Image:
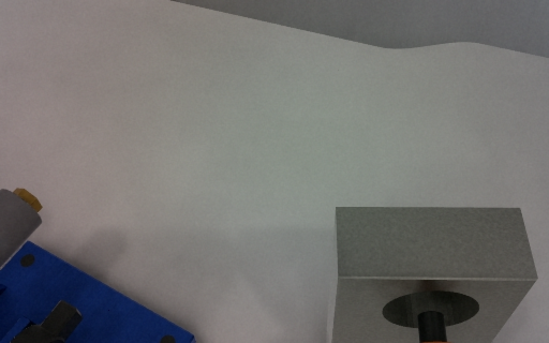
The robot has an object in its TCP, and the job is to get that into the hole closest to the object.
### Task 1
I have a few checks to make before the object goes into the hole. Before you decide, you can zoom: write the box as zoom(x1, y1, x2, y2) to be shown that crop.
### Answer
zoom(340, 163, 520, 343)
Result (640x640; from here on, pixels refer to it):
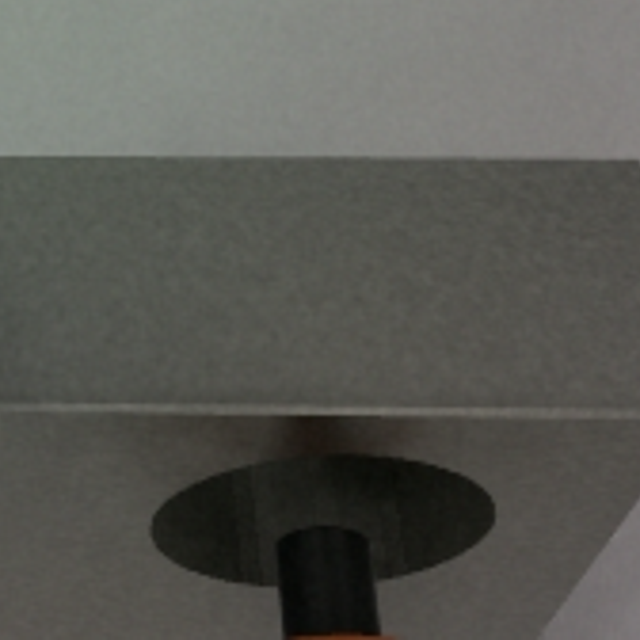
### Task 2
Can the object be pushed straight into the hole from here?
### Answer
Not yet. Tilt the object's back end 2° closer to the camera, pivoting on its leading end. Then slide it straight in.
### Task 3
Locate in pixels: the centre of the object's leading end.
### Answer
(322, 539)
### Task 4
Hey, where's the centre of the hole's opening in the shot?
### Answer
(320, 525)
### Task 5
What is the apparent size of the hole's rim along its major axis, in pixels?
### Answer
346
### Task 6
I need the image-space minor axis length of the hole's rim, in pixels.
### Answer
132
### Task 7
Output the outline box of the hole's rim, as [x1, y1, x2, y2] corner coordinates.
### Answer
[149, 454, 495, 588]
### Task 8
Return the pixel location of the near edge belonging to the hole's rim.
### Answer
(311, 455)
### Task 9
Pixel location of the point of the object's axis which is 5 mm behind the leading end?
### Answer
(327, 590)
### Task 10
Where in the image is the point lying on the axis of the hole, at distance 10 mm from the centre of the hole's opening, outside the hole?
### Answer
(333, 626)
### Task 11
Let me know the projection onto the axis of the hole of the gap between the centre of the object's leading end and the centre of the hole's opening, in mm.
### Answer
1
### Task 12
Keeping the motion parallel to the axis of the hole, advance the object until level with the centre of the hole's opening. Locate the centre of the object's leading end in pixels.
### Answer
(320, 525)
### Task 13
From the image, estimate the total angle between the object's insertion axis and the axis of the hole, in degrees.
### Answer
3
